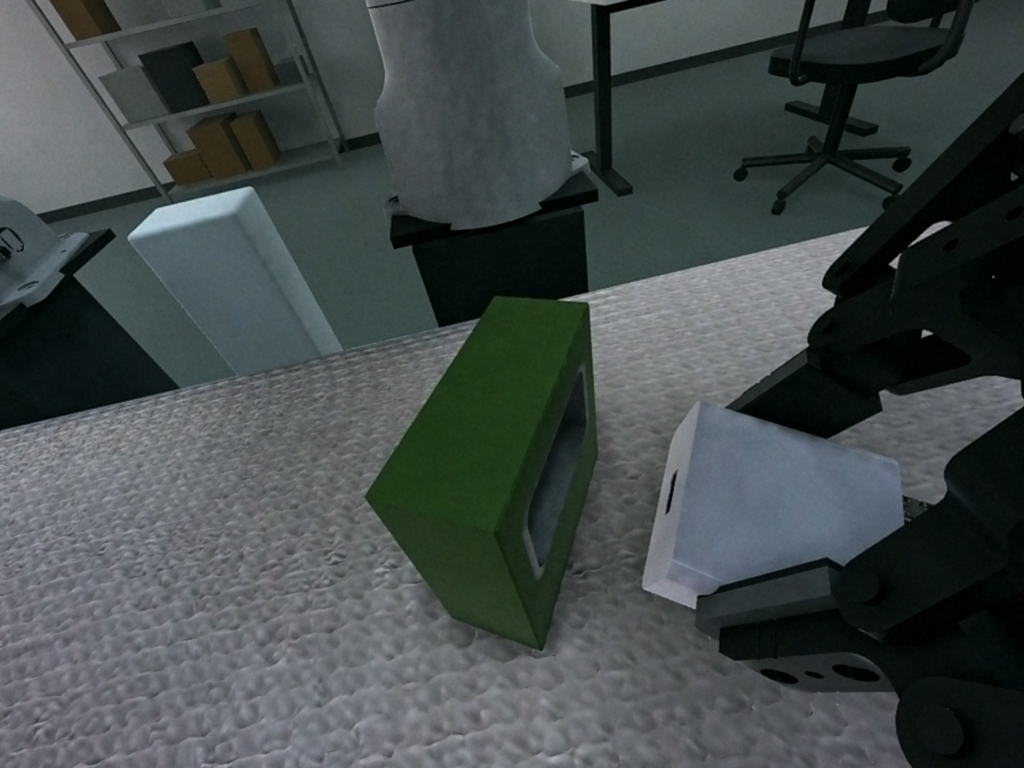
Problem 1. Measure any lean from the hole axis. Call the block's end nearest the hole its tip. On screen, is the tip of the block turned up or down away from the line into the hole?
up

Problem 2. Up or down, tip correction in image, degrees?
Down 8°

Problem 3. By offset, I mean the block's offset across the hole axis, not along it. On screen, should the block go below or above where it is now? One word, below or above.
above

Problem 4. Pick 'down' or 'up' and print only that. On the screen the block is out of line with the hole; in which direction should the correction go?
up

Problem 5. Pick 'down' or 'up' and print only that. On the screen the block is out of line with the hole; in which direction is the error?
down

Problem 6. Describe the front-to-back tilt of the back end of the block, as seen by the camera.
Leaning away from the camera

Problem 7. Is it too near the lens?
No

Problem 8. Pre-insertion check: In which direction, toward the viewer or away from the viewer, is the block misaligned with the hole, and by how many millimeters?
Away from the viewer, 4 mm

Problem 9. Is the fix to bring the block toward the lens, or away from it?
Toward the lens, 4 mm.
